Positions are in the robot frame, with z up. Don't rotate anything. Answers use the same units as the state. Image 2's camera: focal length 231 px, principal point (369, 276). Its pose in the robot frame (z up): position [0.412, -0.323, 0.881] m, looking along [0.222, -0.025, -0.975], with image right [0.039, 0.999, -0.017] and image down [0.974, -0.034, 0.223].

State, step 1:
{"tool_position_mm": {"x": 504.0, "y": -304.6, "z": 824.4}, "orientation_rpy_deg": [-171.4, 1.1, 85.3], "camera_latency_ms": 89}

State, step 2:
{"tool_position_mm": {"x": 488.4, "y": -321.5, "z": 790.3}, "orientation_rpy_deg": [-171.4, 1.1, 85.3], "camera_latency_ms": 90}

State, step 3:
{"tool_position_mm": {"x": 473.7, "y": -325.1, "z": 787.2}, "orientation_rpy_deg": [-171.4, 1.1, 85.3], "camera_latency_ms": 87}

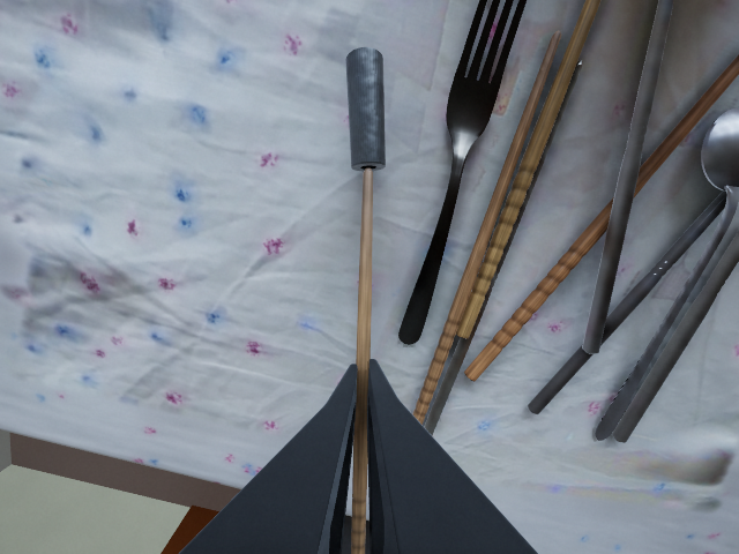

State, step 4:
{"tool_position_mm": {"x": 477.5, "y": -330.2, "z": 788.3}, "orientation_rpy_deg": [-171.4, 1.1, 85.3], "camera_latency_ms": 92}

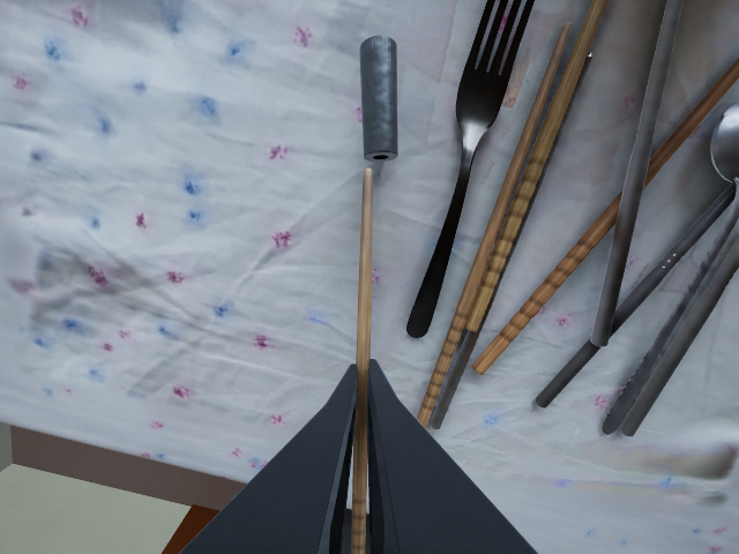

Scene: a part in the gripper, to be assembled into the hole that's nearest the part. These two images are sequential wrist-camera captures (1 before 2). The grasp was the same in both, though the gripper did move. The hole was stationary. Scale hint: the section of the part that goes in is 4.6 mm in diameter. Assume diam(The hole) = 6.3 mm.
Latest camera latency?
92 ms

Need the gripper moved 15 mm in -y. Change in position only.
{"x": 0.0, "y": -15.0, "z": 0.0}
